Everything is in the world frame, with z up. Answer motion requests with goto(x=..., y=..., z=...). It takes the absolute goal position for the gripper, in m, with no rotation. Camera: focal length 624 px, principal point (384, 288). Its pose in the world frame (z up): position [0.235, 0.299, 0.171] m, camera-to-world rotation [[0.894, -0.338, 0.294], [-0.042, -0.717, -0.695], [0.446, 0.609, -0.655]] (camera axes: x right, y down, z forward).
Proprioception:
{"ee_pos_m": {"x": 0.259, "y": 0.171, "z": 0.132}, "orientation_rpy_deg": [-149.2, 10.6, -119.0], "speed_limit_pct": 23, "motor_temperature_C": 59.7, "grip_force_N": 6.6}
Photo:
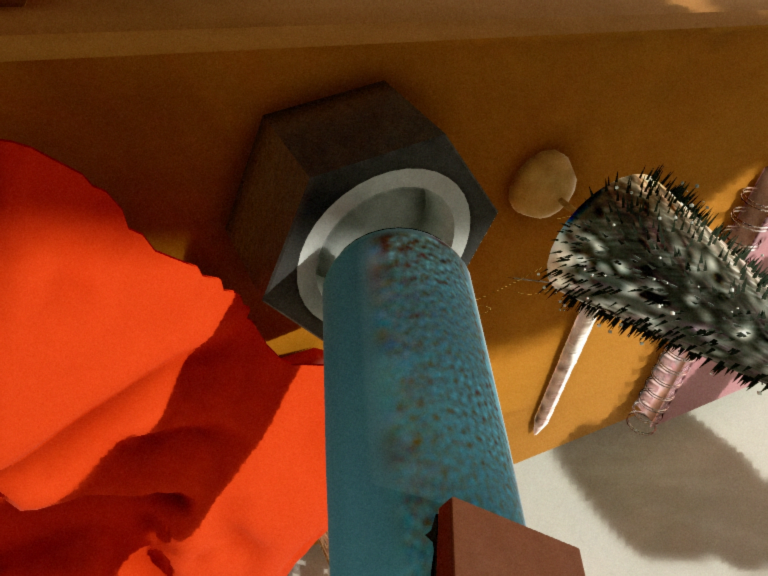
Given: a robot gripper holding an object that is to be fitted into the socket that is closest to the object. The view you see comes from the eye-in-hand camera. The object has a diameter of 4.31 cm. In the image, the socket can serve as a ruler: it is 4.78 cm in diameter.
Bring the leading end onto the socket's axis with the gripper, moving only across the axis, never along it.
goto(x=0.262, y=0.171, z=0.132)
